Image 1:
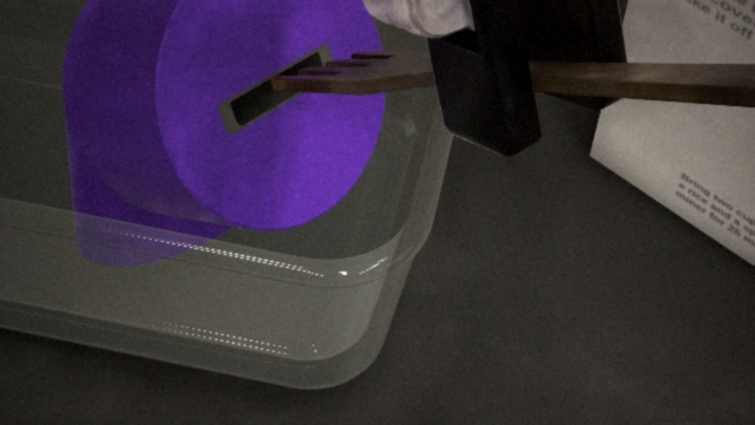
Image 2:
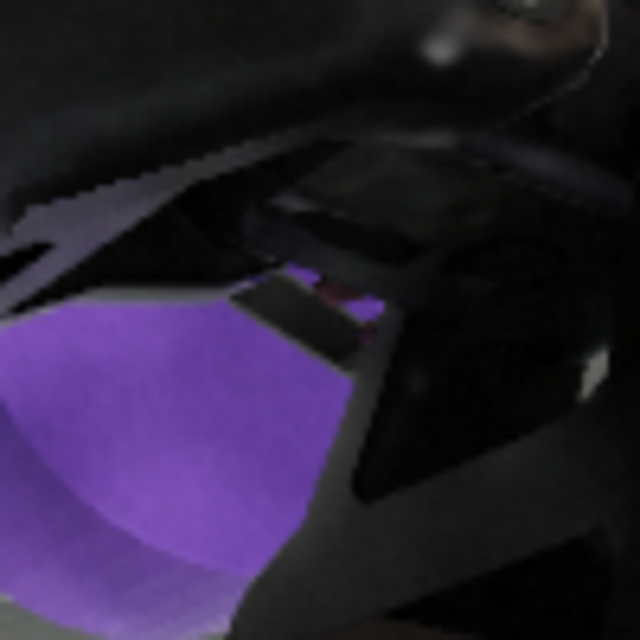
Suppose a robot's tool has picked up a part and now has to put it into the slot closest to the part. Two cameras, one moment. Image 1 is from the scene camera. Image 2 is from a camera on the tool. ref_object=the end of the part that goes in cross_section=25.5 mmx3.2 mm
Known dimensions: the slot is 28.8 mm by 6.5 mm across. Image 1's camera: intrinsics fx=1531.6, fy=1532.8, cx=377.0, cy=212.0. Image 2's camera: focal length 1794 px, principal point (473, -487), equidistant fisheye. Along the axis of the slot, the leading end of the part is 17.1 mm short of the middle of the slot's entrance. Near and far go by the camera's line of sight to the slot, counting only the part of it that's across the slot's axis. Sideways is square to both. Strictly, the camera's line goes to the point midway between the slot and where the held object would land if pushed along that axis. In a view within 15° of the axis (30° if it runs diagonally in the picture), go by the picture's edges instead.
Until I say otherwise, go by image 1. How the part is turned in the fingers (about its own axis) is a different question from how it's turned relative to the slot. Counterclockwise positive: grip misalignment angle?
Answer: -8°
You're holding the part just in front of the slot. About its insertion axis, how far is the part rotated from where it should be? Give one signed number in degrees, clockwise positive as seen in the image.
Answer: +10°
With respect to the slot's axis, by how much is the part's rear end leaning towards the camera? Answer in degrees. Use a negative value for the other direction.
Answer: 11
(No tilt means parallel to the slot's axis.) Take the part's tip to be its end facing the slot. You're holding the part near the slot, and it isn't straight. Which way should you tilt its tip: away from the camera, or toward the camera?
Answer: toward
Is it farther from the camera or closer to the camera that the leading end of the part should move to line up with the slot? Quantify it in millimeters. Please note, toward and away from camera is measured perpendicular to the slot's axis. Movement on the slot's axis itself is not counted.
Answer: 1.9 mm farther
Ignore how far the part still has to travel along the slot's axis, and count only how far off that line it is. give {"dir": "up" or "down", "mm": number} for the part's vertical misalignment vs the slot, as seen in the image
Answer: {"dir": "up", "mm": 4.6}
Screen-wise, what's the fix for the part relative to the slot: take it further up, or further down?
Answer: Take it further down on the screen.
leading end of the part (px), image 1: (317, 70)
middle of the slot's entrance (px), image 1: (279, 88)
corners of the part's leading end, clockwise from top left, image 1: (269, 78), (361, 50), (364, 63), (272, 91)
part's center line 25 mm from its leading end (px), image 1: (370, 72)
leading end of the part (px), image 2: (302, 267)
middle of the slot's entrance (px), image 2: (259, 288)
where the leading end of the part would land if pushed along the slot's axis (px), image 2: (238, 319)
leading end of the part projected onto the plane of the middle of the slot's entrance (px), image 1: (273, 69)
